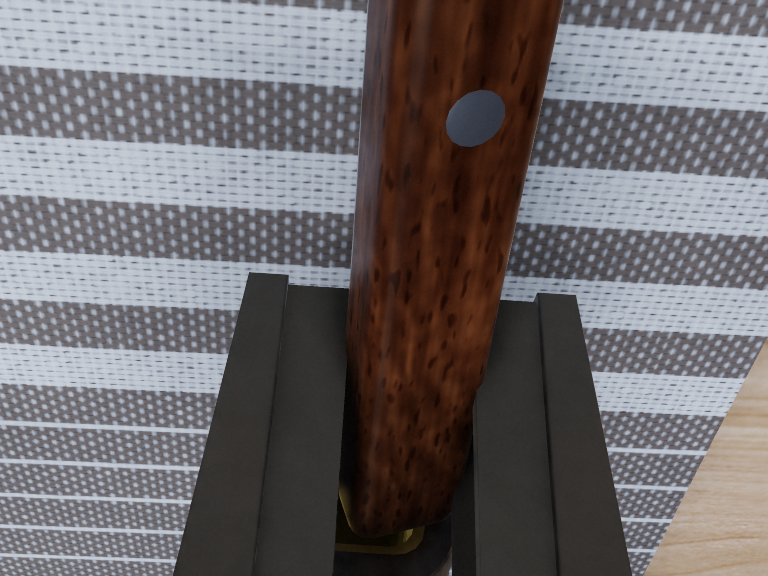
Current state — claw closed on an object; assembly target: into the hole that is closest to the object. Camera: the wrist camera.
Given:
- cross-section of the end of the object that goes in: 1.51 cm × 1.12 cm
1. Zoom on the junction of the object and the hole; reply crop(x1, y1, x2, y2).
crop(160, 176, 560, 576)
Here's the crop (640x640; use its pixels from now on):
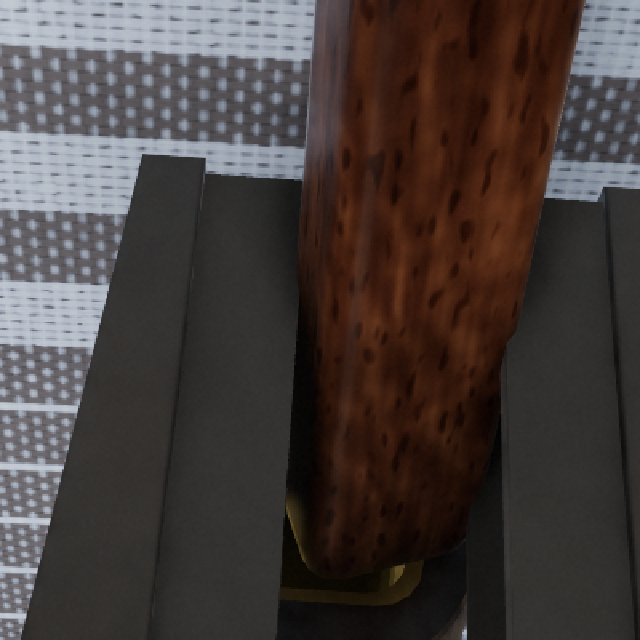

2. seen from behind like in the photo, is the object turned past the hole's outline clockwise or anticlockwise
anticlockwise

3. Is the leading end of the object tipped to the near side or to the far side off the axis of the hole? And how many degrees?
0°

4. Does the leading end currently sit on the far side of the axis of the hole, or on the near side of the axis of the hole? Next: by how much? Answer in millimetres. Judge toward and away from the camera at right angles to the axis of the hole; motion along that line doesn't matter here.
0 mm

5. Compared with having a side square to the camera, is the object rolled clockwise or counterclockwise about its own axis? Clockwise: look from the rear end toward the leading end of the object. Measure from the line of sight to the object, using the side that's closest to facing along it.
Counterclockwise

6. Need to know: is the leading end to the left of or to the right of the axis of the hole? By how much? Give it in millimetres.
5 mm right

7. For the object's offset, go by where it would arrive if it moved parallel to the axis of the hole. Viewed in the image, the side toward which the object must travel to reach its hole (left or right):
Left

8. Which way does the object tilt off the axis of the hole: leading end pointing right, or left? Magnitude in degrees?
0°

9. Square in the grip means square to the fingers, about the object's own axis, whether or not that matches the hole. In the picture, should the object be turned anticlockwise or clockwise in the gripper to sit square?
clockwise

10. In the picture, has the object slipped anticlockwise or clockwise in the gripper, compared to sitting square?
anticlockwise

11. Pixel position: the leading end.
(374, 531)

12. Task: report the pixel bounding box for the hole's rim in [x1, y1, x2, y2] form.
[206, 458, 406, 595]

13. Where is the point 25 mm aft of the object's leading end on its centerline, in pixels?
(402, 332)

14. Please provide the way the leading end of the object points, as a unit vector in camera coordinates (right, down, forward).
[-0.07, 0.75, 0.65]

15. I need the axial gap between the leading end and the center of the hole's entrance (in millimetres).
0

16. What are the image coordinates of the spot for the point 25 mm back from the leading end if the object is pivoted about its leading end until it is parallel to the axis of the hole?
(402, 331)

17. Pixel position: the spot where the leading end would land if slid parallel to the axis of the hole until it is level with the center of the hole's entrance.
(374, 531)

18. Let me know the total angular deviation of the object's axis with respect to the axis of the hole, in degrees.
0
